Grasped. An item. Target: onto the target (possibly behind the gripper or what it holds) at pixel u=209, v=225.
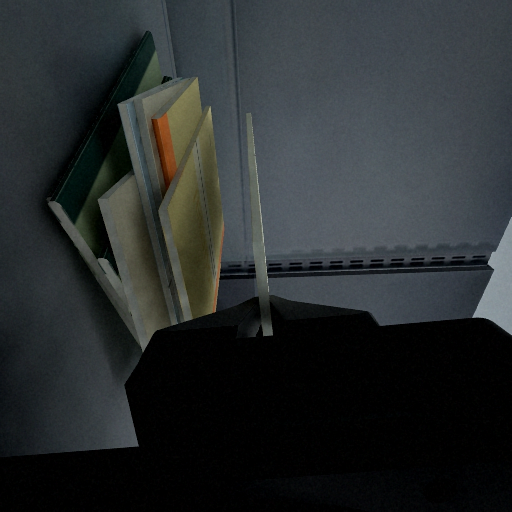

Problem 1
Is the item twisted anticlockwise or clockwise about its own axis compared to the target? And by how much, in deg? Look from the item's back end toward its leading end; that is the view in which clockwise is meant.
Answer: 0°

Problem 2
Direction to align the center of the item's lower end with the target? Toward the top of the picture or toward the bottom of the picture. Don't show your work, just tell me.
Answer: Up

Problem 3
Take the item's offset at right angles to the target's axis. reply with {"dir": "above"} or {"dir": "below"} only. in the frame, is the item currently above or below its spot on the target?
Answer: {"dir": "below"}

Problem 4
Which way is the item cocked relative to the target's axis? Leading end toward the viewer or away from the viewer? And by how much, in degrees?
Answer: Away, 1°

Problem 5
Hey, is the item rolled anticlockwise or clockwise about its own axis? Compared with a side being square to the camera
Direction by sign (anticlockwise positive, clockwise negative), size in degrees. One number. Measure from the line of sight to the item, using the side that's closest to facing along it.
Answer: 35

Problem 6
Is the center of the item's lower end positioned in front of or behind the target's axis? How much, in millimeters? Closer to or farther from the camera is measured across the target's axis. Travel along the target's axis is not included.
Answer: Can't tell exactly from this view: somewhere between 17 mm in front and 0 mm. I'd look again from closer, or from another side.
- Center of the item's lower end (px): (257, 241)
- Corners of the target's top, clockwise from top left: (210, 104), (224, 231), (207, 384), (168, 209)
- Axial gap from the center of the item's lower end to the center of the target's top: 29 mm
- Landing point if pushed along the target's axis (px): (207, 243)
